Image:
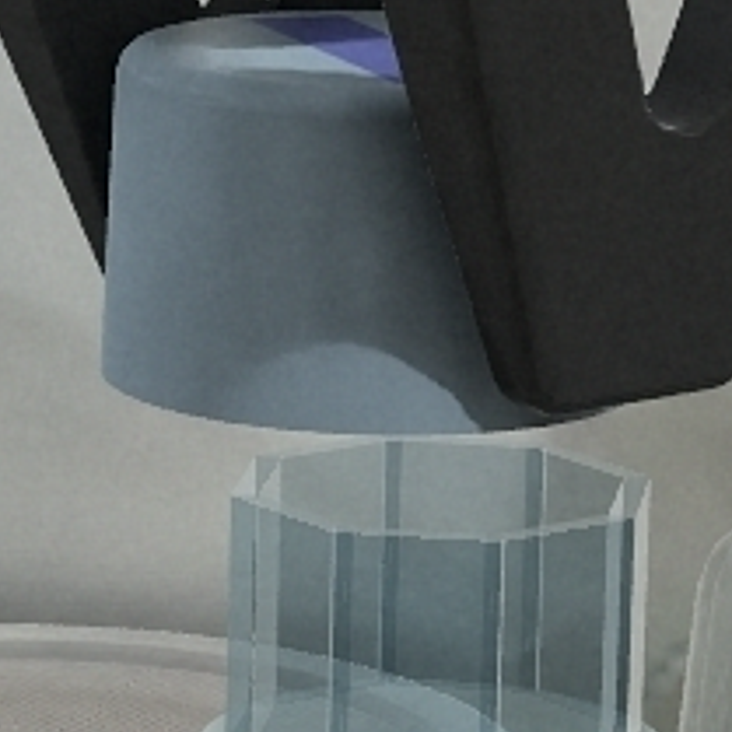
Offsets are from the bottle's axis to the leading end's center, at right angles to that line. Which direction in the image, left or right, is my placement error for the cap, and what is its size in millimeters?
Left, 3.9 mm
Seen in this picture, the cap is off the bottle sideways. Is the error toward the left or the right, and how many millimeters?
Toward the left, 3.9 mm
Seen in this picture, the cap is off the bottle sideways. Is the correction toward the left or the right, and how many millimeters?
Toward the right, 3.9 mm
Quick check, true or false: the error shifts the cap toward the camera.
False
